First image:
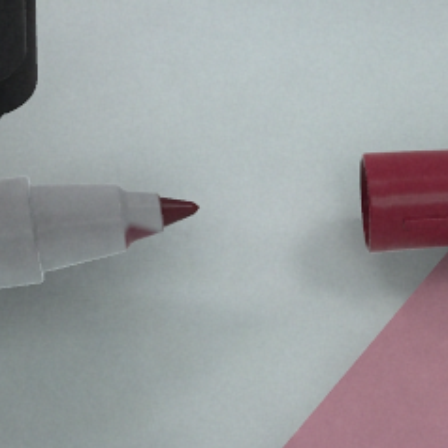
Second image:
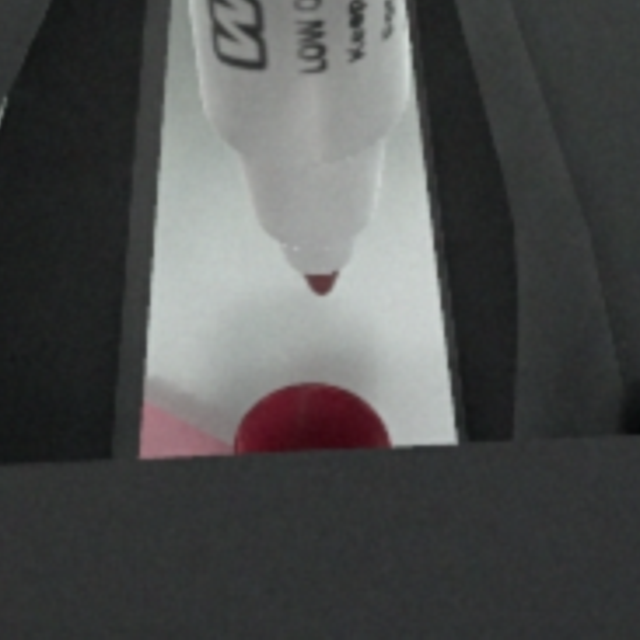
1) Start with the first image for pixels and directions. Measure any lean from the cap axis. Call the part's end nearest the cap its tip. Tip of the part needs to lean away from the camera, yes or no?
No
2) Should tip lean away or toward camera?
toward
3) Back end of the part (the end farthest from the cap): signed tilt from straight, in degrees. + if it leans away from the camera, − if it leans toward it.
-4.5°
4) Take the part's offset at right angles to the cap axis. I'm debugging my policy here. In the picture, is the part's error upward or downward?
Upward
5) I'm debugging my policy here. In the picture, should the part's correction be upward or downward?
Downward
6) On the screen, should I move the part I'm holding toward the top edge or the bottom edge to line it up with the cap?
bottom
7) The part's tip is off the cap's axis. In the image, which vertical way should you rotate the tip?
Down
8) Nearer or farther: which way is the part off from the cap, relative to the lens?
Nearer
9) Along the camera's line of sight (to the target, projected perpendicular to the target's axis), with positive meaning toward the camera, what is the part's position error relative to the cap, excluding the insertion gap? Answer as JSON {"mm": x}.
{"mm": 1.8}
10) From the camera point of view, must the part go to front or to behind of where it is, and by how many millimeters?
To behind, 1.8 mm
